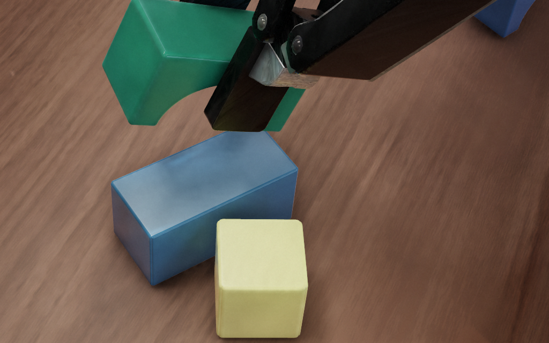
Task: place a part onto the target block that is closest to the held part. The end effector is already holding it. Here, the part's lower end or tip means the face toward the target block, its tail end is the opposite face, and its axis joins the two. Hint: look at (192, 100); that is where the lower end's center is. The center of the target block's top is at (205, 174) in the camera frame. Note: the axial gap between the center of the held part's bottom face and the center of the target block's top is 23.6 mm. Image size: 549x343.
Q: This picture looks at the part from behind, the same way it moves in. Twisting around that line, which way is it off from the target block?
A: Clockwise.
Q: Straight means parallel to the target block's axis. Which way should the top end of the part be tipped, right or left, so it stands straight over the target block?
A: It should be tipped left.
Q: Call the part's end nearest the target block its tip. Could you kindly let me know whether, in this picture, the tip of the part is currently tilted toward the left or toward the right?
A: The tip is tilted toward the left.
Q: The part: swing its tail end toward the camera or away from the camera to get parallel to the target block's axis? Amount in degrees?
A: 9 degrees toward
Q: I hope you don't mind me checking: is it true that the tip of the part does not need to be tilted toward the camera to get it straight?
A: Yes
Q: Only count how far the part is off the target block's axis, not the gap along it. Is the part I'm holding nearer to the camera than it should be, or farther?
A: It's farther than it should be.
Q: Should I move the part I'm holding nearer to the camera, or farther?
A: I should move it nearer.
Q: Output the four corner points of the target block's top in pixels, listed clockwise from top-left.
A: (108, 180), (255, 116), (301, 169), (150, 240)
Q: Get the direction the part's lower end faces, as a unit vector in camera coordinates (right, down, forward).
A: [-0.44, 0.69, 0.57]
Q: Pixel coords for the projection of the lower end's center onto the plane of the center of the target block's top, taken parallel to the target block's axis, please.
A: (191, 146)
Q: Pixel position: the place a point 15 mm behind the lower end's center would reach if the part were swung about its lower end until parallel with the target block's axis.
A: (193, 68)
